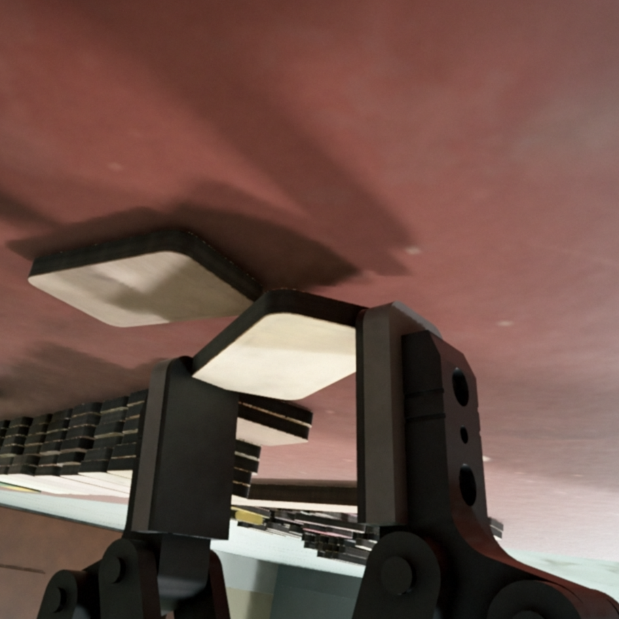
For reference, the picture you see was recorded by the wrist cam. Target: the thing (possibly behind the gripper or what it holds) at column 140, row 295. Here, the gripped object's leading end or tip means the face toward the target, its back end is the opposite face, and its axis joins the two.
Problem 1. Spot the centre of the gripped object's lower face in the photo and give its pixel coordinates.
(287, 342)
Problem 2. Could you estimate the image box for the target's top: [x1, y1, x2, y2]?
[17, 248, 269, 328]
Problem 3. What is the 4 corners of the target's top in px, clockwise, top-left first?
(17, 278), (176, 248), (269, 313), (115, 328)
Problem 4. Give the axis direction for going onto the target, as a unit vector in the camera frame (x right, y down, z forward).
[0.17, -0.92, 0.36]
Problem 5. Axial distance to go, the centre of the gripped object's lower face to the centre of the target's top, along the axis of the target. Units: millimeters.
5.0 mm
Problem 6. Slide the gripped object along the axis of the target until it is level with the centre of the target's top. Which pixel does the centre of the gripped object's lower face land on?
(291, 320)
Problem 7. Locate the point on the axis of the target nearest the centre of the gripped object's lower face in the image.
(134, 316)
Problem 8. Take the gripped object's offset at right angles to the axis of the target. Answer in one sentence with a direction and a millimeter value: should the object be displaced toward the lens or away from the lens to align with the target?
It should be displaced 5.4 mm away from the lens.
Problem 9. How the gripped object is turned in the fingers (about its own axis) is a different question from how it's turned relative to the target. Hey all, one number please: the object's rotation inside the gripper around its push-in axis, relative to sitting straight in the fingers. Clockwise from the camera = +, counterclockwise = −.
-26°
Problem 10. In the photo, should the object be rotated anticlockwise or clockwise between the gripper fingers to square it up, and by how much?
It should be rotated 26° clockwise between the fingers.
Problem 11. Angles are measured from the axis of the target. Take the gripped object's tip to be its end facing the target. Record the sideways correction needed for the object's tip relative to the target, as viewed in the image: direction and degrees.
Right, 7°
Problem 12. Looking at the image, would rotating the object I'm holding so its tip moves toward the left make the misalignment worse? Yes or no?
Yes
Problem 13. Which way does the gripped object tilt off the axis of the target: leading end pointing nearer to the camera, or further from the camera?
Further
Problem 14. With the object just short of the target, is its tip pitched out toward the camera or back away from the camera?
Back away from the camera
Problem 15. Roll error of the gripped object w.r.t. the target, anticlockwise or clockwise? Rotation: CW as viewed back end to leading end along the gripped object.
Anticlockwise
